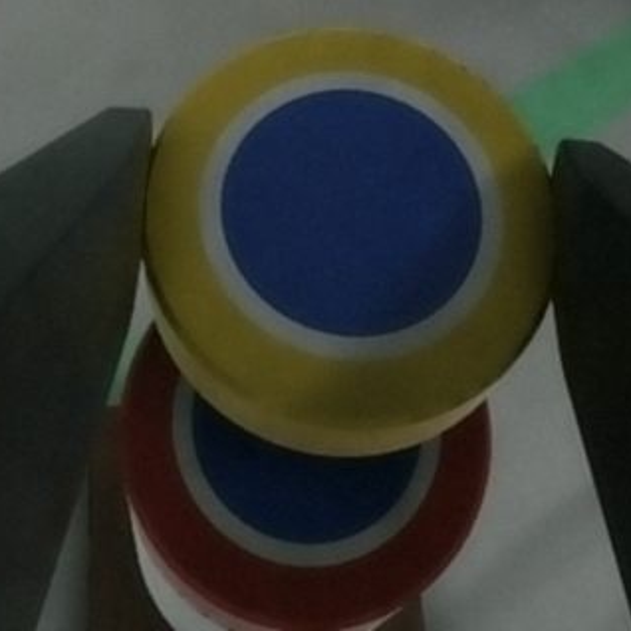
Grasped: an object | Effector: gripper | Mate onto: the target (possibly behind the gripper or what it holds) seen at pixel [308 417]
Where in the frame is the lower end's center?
[339, 252]
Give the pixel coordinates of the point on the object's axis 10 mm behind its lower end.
[348, 217]
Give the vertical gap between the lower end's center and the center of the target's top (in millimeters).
13.2 mm
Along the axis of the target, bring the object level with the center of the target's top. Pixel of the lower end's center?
[325, 297]
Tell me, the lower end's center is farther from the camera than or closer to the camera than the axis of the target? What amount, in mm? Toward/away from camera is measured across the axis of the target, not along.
Farther, 13.3 mm
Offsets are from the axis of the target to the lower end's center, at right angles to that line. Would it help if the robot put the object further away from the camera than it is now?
No
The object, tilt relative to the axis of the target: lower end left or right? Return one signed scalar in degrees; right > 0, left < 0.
1
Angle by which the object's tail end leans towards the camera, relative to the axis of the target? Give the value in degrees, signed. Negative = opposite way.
3
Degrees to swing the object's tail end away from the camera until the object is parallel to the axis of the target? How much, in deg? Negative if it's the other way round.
3
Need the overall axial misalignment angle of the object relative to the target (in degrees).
3°
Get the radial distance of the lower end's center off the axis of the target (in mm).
13.5 mm
